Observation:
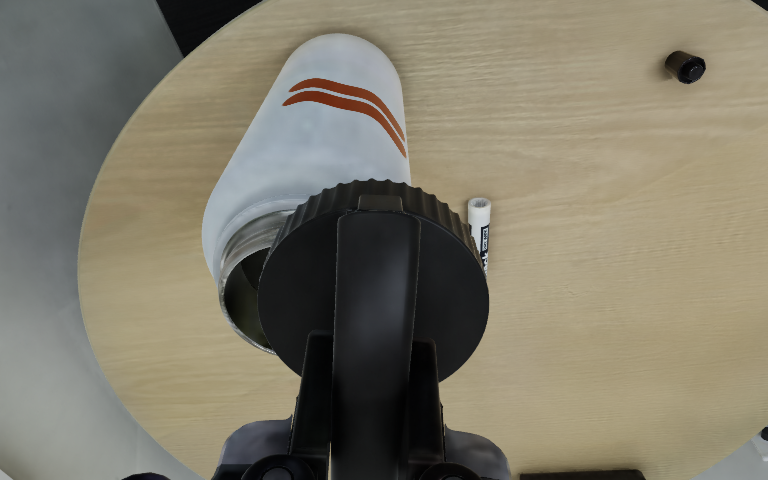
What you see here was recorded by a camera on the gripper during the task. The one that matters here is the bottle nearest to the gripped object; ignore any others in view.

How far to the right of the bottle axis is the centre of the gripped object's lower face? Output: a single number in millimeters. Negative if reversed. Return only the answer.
25.1
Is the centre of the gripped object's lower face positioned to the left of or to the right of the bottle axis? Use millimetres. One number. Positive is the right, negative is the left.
25.1
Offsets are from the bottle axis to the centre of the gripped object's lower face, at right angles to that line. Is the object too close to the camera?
Yes.
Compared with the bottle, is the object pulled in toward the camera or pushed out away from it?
Pulled in
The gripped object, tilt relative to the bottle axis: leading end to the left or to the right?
right
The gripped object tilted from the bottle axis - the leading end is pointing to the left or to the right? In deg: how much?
right, 2°
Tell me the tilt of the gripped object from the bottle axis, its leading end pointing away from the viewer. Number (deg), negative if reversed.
8
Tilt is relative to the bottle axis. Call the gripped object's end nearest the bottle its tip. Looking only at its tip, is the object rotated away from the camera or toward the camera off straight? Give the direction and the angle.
Away from the camera, 8°
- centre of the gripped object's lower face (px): [374, 277]
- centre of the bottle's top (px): [298, 305]
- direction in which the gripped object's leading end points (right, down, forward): [0.01, -0.44, 0.90]
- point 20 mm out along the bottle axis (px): [289, 346]
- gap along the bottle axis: 9.4 mm
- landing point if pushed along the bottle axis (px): [375, 260]
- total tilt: 8°
